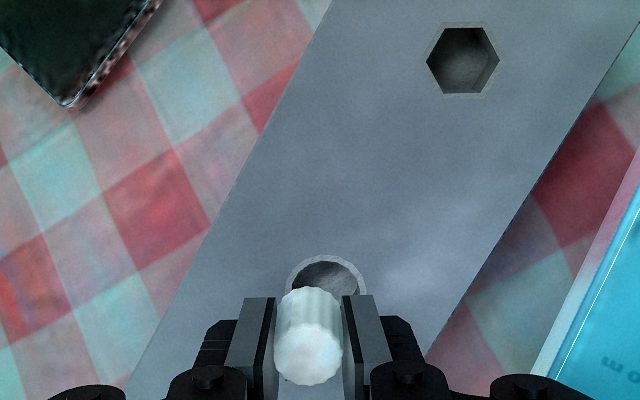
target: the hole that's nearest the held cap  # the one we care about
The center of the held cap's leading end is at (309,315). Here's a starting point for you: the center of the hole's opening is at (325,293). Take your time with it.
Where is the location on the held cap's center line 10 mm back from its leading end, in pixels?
(308,336)
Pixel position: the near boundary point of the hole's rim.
(326,260)
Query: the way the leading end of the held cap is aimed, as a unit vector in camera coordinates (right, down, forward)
[0.00, -0.30, 0.95]
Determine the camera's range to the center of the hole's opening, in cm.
17.7 cm
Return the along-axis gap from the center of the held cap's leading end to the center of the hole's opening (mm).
14.3
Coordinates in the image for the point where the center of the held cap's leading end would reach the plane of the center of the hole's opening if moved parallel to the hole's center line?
(310,292)
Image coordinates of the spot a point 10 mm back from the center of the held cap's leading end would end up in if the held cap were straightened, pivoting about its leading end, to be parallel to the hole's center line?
(307,333)
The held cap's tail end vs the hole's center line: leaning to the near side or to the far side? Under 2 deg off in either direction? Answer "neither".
far side
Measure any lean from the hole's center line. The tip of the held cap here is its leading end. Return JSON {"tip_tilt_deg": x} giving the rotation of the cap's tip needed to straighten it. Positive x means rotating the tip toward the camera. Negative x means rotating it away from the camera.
{"tip_tilt_deg": -4}
